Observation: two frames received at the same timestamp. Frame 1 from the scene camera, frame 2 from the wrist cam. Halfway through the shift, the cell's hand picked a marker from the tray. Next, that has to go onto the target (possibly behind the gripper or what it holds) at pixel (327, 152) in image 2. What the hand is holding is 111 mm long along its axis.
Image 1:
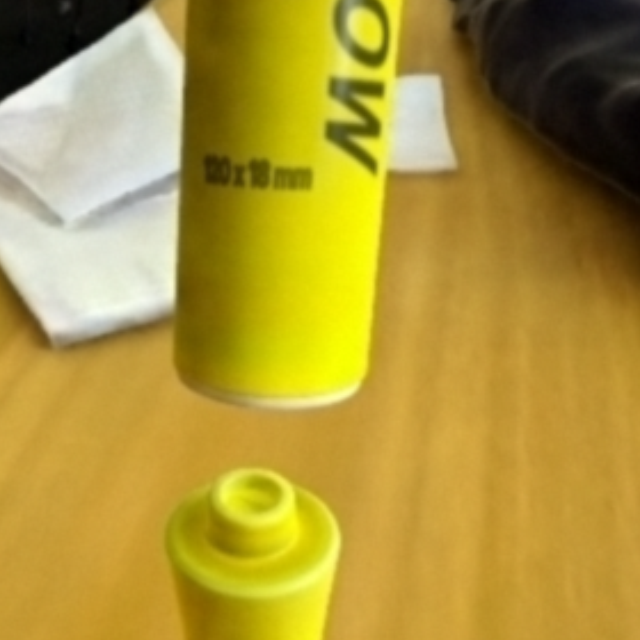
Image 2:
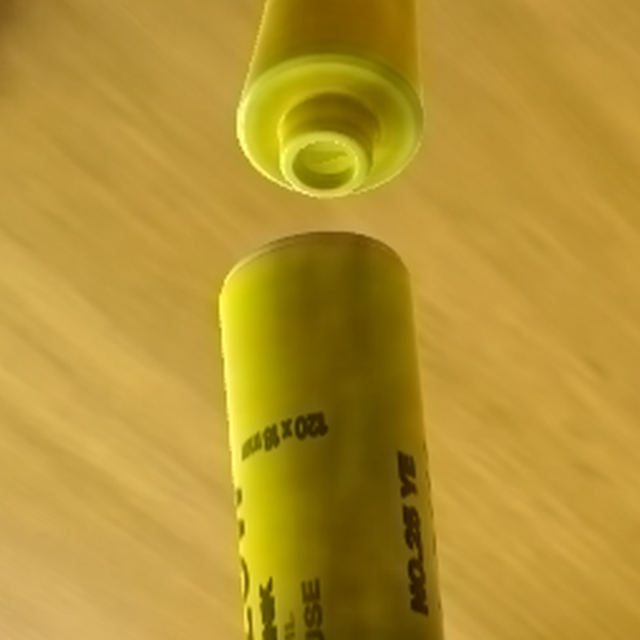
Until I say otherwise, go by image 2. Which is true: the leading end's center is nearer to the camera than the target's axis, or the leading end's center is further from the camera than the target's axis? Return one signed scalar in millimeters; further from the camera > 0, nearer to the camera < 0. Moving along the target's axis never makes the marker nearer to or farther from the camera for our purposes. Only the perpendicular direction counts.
2

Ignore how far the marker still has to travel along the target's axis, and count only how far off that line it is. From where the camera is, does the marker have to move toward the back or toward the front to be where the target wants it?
front

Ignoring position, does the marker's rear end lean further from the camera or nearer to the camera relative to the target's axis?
further

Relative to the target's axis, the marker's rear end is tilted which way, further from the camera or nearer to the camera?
further

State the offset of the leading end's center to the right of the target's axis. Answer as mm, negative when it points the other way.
0

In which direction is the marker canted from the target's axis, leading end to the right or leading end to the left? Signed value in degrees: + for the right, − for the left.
-9

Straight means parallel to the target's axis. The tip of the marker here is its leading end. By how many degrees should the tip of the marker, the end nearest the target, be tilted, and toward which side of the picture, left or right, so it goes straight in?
9° to the right
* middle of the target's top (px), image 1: (250, 506)
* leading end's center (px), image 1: (266, 378)
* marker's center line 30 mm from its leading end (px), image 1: (290, 42)
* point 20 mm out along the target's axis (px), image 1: (250, 342)
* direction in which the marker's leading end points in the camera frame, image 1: [-0.01, 0.92, 0.38]
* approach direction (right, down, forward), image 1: [0.08, 0.81, 0.58]
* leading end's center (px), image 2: (313, 280)
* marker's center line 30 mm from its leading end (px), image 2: (338, 564)
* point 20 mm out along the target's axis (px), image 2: (312, 302)
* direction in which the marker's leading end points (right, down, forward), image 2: [-0.02, -0.94, 0.35]
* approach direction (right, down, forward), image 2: [0.16, -0.85, 0.50]
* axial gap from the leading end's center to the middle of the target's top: 15 mm
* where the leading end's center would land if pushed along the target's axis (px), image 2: (325, 167)
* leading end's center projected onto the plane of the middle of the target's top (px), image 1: (265, 499)
